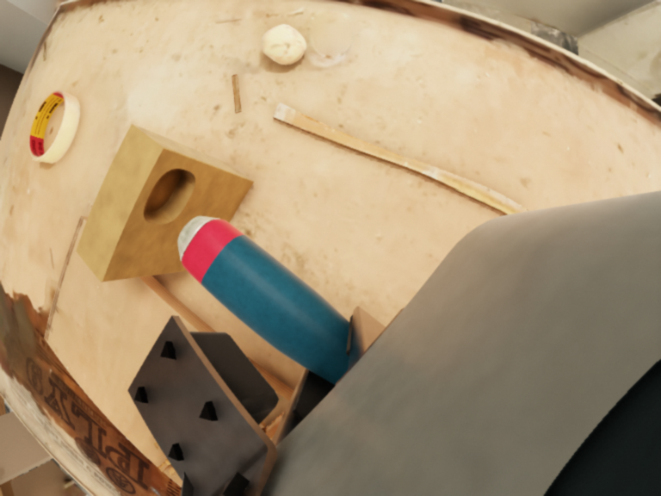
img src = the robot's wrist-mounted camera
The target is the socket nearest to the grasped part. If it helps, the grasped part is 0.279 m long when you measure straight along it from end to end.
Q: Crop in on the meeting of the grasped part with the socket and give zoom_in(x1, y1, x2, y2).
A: zoom_in(80, 100, 390, 410)
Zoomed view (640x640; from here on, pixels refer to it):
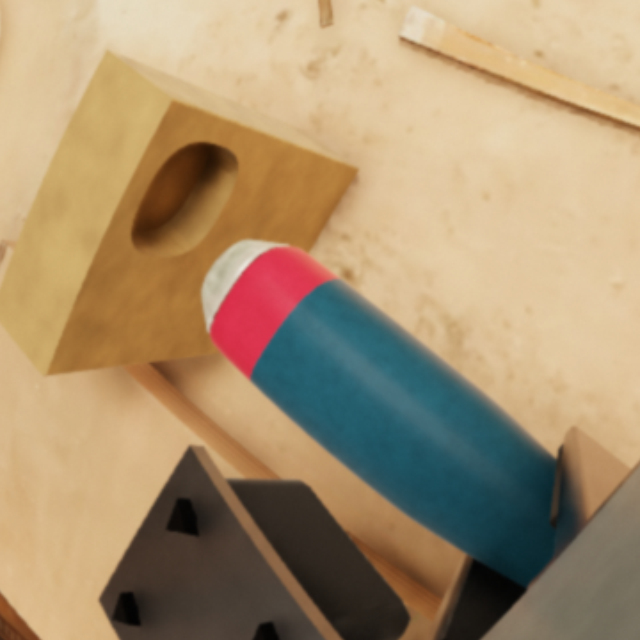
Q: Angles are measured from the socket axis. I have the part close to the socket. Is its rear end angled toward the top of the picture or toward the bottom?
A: Bottom
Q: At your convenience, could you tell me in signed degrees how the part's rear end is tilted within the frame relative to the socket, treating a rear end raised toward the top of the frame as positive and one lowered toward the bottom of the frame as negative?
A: -1.9°
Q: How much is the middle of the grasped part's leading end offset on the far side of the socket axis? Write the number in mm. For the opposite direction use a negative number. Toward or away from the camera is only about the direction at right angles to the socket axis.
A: -2.1
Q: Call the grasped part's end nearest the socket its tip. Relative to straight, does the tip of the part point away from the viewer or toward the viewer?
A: toward
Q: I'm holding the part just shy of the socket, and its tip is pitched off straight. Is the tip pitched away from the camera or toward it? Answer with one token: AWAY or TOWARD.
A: TOWARD
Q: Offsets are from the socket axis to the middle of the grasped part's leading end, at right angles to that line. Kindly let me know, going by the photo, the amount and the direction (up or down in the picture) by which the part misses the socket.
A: Down, 6.3 mm
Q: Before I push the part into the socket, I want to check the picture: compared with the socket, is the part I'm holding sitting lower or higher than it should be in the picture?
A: lower
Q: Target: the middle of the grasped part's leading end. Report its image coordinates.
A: (225, 266)
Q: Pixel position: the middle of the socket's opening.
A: (186, 201)
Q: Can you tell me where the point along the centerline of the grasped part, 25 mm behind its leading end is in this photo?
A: (298, 331)
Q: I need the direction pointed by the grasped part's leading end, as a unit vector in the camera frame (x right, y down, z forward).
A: [-0.78, -0.62, 0.02]
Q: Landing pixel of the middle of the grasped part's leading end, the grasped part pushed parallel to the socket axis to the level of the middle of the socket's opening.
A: (168, 217)
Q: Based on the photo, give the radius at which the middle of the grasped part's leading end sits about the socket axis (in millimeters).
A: 6.6
